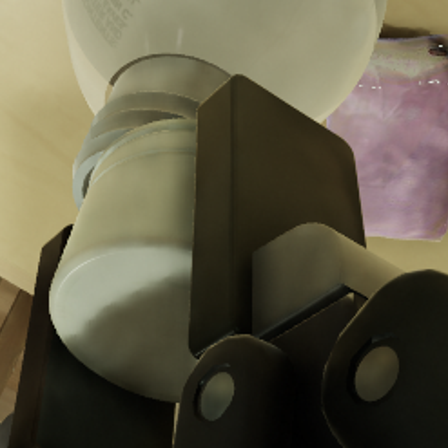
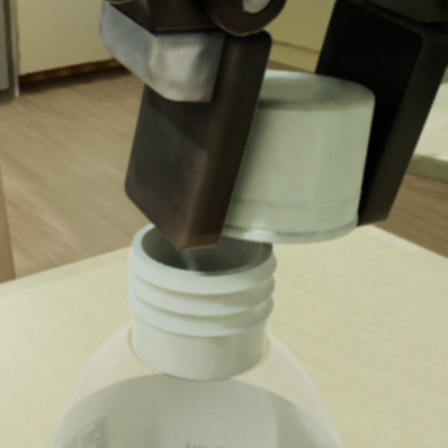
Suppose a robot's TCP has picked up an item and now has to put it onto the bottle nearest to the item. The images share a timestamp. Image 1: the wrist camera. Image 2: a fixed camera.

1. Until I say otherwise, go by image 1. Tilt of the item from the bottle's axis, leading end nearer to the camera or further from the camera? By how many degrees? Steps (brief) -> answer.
If it were straight, the item would be seen about 49° from end-on
It's seen about 43° from end-on
Its tail end leans 49 - 43 = 6° nearer to the camera, so its leading end points further from the camera
Answer: further, 6°
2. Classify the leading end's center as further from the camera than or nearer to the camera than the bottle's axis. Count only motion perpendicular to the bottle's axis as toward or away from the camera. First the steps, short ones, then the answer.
Image 1: leading end at (200, 209), bottle at (150, 206)
Image 2: leading end at (261, 211), bottle at (201, 243)
Let g be the gap along the axis, d the offset away from image 1's camera, and s the offset to the right in image 1
s ≈ 7.2 mm
In image 1 it looks -1.9 mm out along the axis: 0.77 g + 0.64 d - 0.02 s = -1.9
In image 2 it looks 6.2 mm out along the axis: 0.9 g - 0.39 d - 0.22 s = 6.2
Solving: g = 4.9 mm, d = -8.6 mm
Answer: nearer
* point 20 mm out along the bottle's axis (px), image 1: (114, 310)
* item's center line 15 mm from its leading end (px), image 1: (180, 285)
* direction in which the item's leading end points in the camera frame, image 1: [0.23, -0.60, 0.76]
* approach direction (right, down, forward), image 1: [0.26, -0.68, 0.69]
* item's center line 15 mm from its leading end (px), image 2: (272, 131)
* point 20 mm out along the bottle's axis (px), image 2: (205, 139)
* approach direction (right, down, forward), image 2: [0.06, 0.90, 0.42]
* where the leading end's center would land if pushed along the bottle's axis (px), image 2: (259, 236)
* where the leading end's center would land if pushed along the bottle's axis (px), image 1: (207, 184)
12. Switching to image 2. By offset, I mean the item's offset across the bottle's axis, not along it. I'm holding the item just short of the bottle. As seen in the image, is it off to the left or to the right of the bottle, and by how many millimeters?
To the right, 10.3 mm
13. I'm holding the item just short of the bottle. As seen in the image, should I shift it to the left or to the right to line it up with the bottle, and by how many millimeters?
To the left, 10.3 mm
